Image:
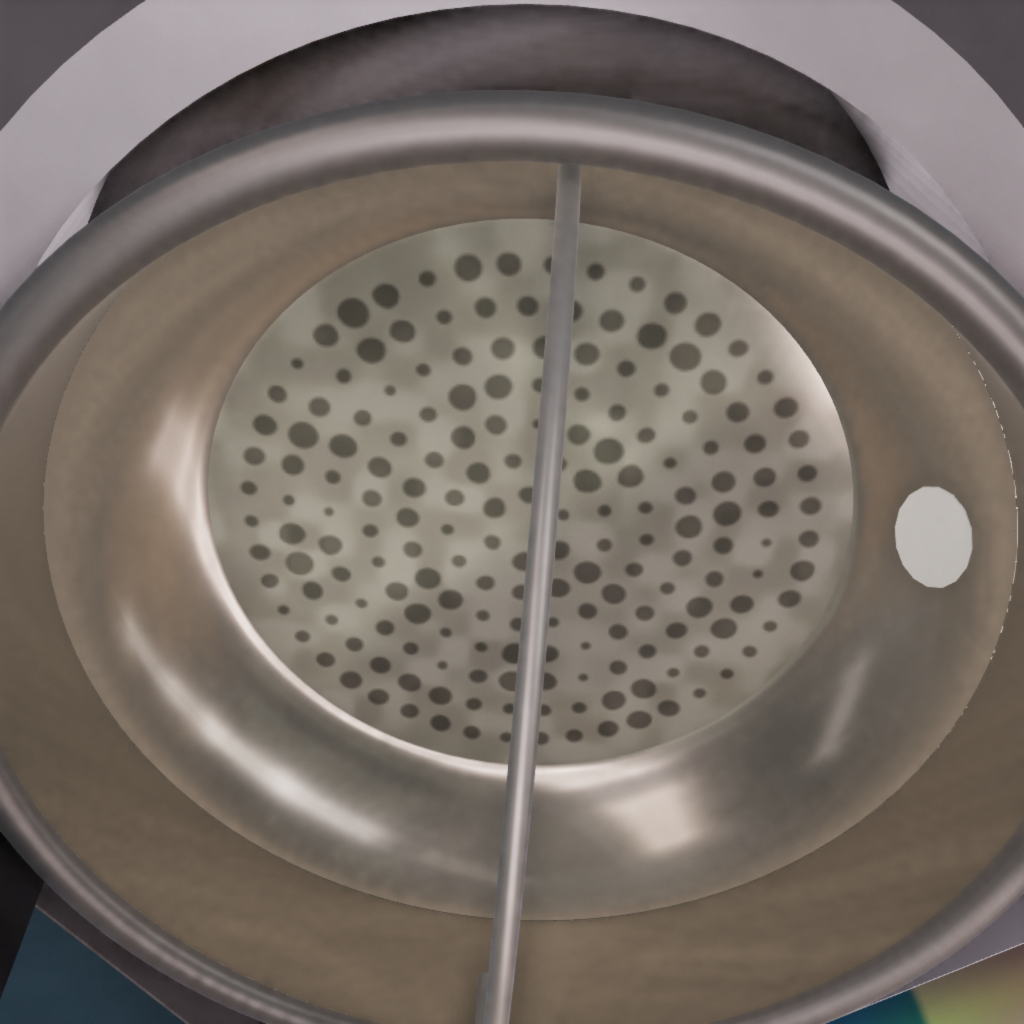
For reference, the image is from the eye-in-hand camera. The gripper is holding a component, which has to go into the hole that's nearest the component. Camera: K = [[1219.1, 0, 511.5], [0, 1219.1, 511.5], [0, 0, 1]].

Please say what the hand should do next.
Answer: Tilt the component's tail end 6° right, pivoting on its leading end. Shift the component 3.3 mm away from the camera. Then guide it straight in.
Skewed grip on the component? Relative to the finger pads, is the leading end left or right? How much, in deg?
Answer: right, 1°
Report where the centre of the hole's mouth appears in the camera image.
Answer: [516, 550]
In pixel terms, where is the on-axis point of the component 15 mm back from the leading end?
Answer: [514, 714]
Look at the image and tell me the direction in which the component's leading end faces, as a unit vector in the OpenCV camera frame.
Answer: [0.04, -0.54, 0.84]
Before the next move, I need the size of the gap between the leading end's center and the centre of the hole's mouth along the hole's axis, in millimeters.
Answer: 2.3 mm
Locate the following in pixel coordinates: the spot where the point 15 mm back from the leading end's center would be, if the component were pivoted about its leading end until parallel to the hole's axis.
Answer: [551, 713]
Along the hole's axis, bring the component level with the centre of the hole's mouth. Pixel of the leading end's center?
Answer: [523, 500]
